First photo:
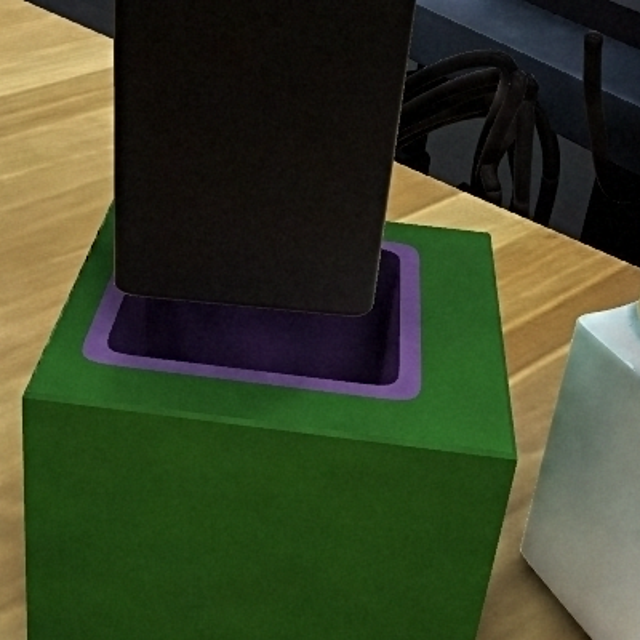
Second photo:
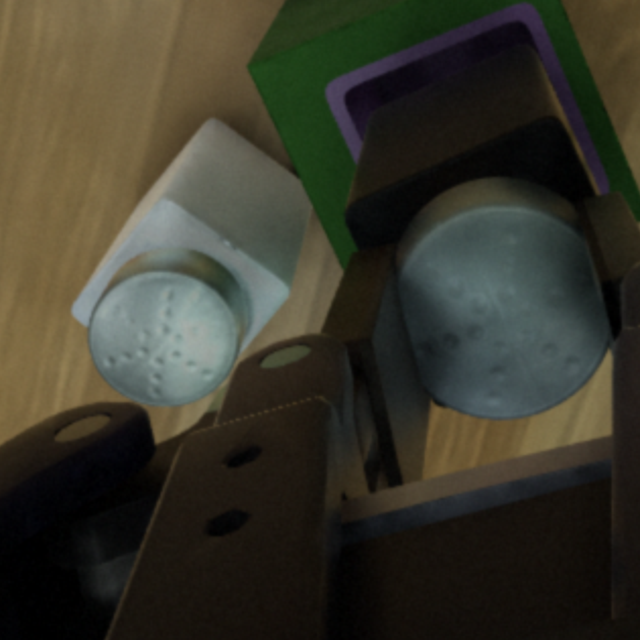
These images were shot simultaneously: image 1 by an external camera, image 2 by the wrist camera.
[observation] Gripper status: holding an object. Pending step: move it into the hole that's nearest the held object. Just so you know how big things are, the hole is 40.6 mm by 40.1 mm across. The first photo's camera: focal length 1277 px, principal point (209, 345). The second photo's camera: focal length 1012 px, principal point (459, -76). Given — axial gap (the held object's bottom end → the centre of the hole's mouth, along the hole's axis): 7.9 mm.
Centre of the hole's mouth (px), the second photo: (469, 140)
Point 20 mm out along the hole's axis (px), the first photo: (275, 174)
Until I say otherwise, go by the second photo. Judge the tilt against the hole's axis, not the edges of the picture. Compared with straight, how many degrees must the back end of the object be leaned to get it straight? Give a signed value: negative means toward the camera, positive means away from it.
+4°
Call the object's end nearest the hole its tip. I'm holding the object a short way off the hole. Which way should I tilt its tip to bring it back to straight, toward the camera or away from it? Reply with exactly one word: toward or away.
toward
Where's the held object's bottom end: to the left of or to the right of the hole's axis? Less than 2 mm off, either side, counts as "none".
Right
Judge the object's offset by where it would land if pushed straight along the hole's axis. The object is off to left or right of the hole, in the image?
Right
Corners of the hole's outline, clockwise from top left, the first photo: (152, 222), (400, 251), (399, 388), (102, 351)
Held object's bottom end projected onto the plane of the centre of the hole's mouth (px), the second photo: (482, 139)
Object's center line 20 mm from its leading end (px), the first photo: (260, 120)
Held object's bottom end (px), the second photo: (484, 154)
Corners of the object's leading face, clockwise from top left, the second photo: (364, 112), (530, 37), (602, 196), (439, 268)
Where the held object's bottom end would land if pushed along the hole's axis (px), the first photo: (247, 292)
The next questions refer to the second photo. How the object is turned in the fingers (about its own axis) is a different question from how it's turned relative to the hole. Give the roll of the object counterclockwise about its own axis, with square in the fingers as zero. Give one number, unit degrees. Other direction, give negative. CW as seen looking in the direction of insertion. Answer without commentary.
+11
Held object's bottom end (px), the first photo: (251, 245)
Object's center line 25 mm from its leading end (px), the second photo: (489, 201)
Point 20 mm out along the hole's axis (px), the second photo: (473, 181)
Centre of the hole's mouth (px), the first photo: (263, 297)
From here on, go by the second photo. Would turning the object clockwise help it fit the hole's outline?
Yes.
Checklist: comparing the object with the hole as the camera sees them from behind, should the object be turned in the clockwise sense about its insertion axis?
Yes
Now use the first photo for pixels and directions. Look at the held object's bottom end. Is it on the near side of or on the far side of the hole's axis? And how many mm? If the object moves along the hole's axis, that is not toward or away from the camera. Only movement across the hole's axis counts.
Far side, 1 mm
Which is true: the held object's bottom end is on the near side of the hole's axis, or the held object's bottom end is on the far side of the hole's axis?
Far side
